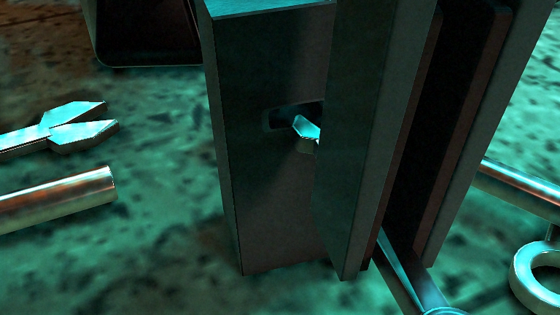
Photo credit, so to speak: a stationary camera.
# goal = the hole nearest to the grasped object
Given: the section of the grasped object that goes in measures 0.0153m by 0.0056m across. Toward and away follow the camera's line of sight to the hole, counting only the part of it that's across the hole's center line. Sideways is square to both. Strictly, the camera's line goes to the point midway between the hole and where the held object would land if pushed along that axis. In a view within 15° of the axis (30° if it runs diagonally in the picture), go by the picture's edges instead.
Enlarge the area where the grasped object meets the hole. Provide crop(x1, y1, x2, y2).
crop(250, 40, 410, 200)
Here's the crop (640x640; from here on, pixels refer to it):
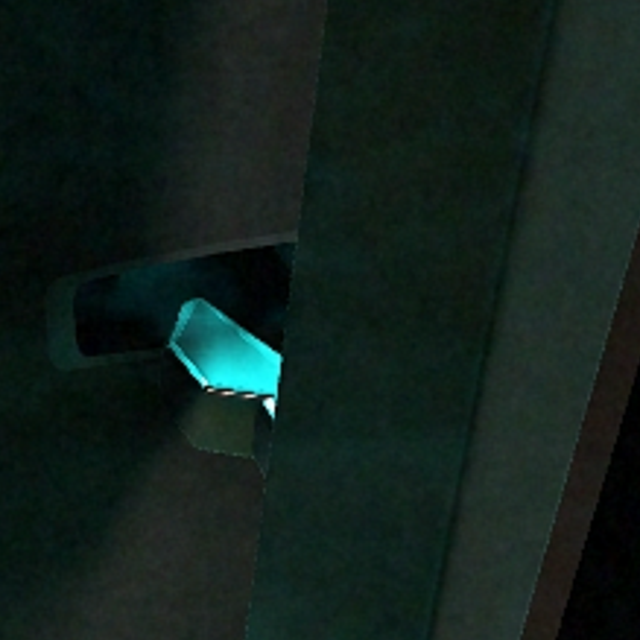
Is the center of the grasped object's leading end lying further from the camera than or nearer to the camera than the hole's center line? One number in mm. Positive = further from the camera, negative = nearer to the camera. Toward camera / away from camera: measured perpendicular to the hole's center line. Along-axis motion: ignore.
+3
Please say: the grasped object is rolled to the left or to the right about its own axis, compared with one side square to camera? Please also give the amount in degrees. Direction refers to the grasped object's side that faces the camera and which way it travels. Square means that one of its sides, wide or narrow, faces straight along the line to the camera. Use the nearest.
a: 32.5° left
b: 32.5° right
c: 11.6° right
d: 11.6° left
b
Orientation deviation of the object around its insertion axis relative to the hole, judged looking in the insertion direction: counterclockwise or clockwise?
clockwise
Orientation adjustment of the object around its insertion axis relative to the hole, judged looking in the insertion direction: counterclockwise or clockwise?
counterclockwise
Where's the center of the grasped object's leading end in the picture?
(246, 321)
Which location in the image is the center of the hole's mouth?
(192, 300)
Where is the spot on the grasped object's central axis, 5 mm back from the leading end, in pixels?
(269, 360)
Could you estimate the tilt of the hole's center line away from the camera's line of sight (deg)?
36.1
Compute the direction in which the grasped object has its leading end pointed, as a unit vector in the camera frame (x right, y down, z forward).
[-0.26, -0.56, 0.78]
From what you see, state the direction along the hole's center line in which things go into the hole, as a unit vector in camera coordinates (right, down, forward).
[-0.27, -0.57, 0.77]
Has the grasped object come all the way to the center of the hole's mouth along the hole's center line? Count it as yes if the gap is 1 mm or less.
Yes
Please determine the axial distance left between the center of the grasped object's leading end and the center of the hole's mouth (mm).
1
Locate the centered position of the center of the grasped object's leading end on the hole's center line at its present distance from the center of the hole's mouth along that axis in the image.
(195, 305)
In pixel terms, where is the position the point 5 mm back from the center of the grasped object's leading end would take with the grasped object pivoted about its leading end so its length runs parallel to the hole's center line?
(270, 361)
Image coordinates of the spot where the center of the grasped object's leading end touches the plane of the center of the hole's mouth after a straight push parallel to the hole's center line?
(243, 316)
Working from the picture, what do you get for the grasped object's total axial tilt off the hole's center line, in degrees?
1.0
